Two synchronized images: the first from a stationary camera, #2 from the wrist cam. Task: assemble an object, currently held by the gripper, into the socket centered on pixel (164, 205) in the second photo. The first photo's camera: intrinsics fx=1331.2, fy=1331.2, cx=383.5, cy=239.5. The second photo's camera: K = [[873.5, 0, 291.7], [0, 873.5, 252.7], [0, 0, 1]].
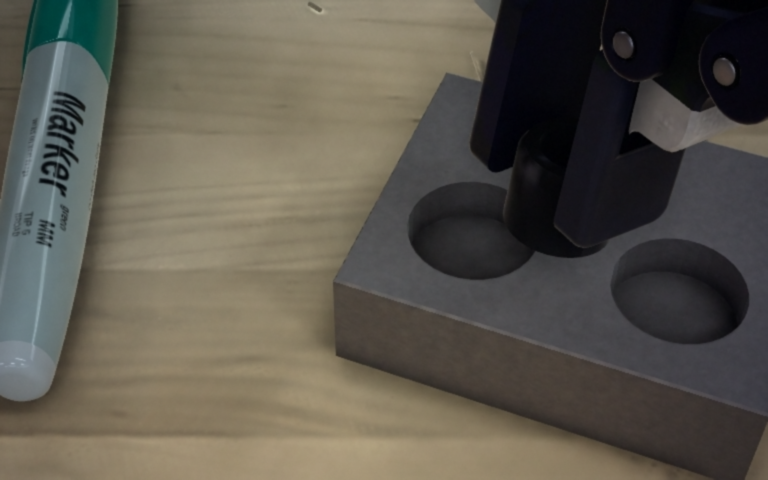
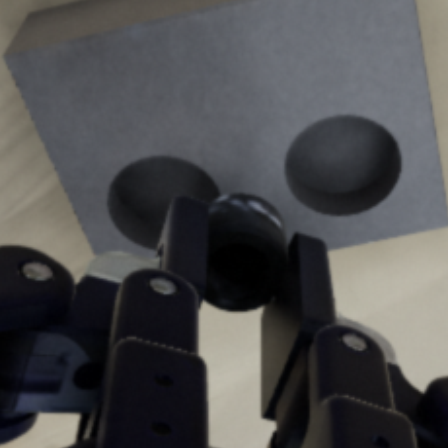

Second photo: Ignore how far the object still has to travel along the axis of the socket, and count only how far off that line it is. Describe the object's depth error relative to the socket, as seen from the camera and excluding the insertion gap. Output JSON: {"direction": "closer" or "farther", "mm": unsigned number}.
{"direction": "closer", "mm": 3.0}
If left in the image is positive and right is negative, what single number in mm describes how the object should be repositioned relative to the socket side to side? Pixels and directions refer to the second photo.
+17.1 mm
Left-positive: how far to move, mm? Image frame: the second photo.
17.1 mm
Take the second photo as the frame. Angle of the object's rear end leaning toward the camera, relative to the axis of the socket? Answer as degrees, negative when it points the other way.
9
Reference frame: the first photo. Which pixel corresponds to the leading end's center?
[557, 221]
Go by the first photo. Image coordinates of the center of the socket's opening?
[473, 229]
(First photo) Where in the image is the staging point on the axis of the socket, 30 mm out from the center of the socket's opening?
[482, 119]
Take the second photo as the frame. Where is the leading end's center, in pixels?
[239, 236]
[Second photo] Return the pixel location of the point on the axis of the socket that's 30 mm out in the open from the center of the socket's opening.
[150, 287]
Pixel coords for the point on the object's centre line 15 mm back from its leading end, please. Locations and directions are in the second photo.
[238, 268]
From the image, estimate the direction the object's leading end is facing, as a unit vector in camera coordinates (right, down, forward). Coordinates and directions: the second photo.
[-0.03, -0.45, 0.89]
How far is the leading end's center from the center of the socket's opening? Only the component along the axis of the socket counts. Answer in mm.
13.2 mm
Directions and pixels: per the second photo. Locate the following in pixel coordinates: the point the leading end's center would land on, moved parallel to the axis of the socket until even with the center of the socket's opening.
[241, 203]
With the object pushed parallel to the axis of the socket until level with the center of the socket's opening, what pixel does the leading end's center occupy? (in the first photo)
[550, 266]
